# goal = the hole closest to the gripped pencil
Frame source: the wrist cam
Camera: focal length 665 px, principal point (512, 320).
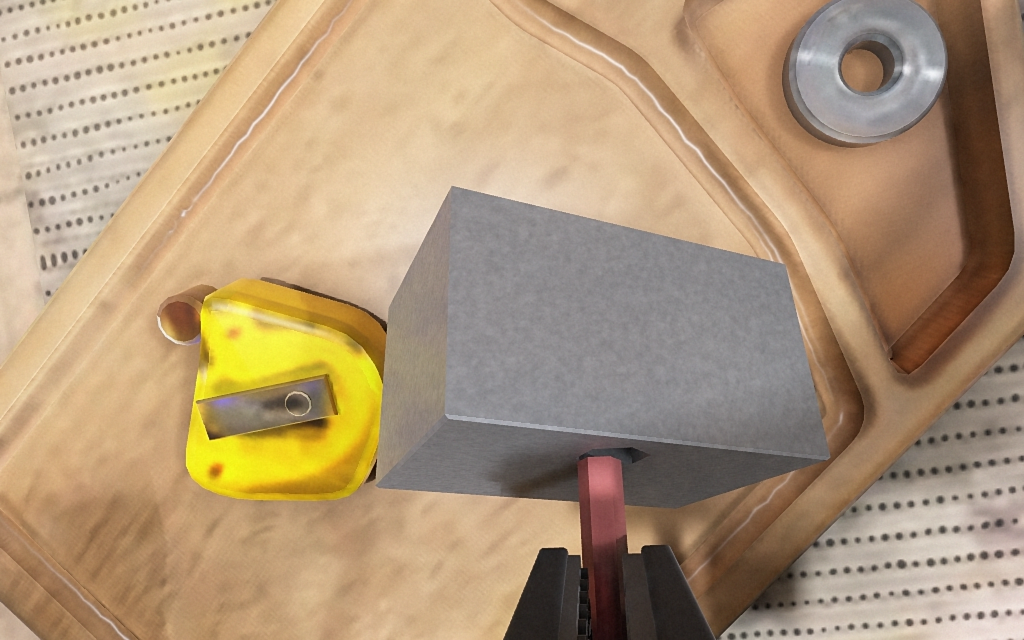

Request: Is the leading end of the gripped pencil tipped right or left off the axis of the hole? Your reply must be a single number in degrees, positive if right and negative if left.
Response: 1

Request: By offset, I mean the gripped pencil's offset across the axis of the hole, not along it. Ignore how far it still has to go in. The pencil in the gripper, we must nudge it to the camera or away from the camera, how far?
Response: To the camera, 2.2 mm.

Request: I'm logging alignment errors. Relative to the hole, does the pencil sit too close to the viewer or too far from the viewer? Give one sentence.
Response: It sits too far from the viewer.
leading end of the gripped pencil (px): (599, 461)
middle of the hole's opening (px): (613, 456)
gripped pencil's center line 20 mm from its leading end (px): (606, 583)
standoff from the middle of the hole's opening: 0.1 mm
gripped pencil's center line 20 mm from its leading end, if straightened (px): (608, 583)
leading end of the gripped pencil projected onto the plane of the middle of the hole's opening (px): (599, 460)
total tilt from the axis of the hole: 1 degree
